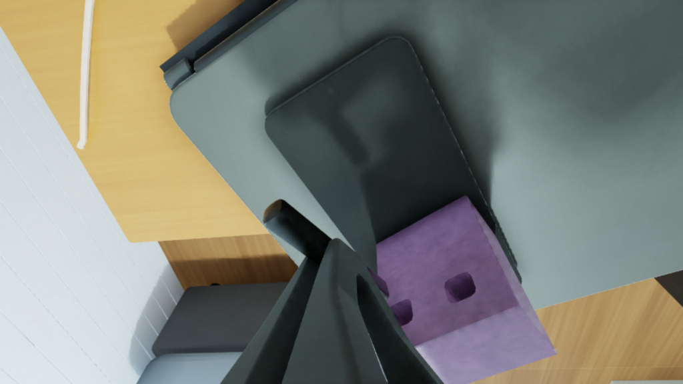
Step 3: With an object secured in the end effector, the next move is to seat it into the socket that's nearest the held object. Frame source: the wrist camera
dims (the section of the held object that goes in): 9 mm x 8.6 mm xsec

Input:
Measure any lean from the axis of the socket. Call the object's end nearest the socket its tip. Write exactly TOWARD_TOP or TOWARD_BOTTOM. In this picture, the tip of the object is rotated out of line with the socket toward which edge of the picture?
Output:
TOWARD_TOP
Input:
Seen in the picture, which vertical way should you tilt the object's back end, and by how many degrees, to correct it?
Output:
Up, 5°
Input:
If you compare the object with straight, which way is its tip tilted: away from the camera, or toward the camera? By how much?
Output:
Away from the camera, 10 degrees
